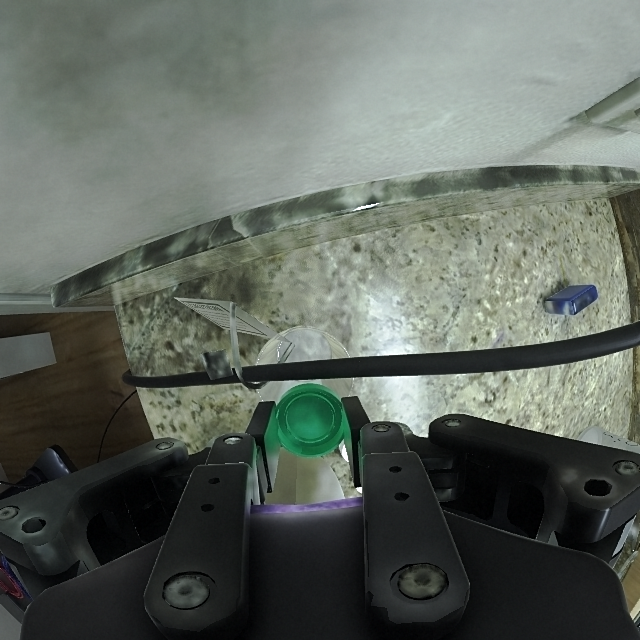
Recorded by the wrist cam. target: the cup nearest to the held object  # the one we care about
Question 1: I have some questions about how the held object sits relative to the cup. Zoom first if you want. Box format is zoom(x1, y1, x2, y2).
zoom(190, 280, 420, 510)
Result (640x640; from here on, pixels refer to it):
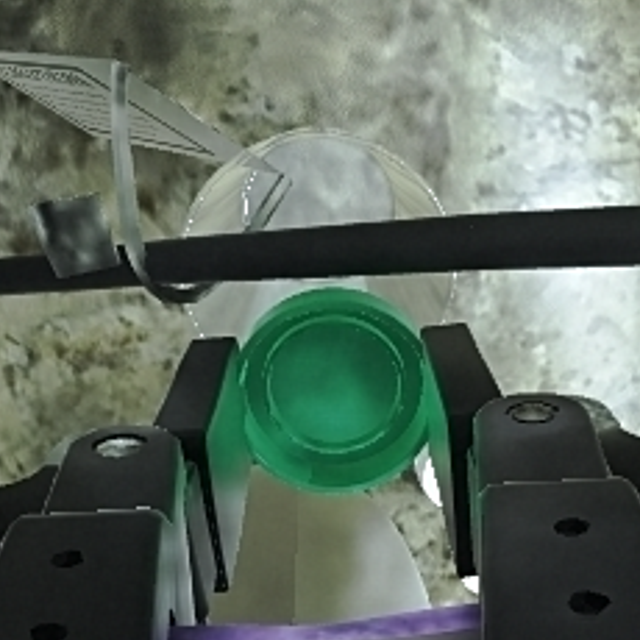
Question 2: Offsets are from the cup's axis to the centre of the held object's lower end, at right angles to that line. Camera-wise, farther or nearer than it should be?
Farther
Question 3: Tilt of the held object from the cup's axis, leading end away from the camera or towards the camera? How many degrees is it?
1.8° away
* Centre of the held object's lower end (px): (333, 380)
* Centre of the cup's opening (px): (317, 272)
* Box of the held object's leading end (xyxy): [235, 285, 432, 469]
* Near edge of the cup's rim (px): (314, 138)
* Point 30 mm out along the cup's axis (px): (316, 318)
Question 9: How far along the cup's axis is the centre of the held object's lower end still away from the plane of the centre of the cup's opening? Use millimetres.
Unclear when looking along the axis: about 27 to 45 mm. A look from the side would settle it.
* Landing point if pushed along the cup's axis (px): (331, 320)
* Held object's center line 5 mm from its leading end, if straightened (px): (334, 392)
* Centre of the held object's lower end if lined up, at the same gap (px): (316, 322)
